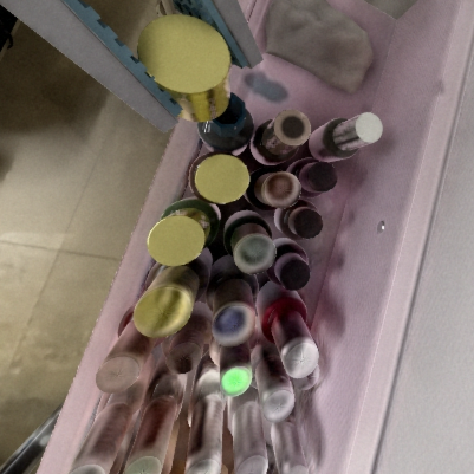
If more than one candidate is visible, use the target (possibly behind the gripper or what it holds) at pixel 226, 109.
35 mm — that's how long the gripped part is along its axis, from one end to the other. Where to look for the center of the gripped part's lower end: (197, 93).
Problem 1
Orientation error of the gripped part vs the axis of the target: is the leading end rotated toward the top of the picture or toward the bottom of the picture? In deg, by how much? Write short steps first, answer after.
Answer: Leading end at (197, 93)
30 mm back along its center line: (188, 61)
If it were straight, that would be at (188, 62)
The difference has a component of 1.9 px toward the top of the picture
At about 3.68 px/mm, that's 1.9 / 3.68 = 0.5 mm
Its rear end leans asin(0.5 / 30) = 1° that way, so its leading end points toward the bottom of the picture
Final answer: 1 degree down
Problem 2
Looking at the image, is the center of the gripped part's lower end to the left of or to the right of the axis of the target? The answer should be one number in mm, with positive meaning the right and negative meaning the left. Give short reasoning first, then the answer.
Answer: Leading end at (197, 93), target at (226, 109)
Gap along the axis ≈ 22.2 mm
Pushed straight on, it lands at (202, 107)
Its miss has a component of 24.7 px to the left
Scale that way ≈ 2.62 px/mm
Offset = 24.7 / 2.62 = 9.4 mm
Final answer: -9.4
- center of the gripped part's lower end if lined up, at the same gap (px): (226, 96)
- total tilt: 1 degree
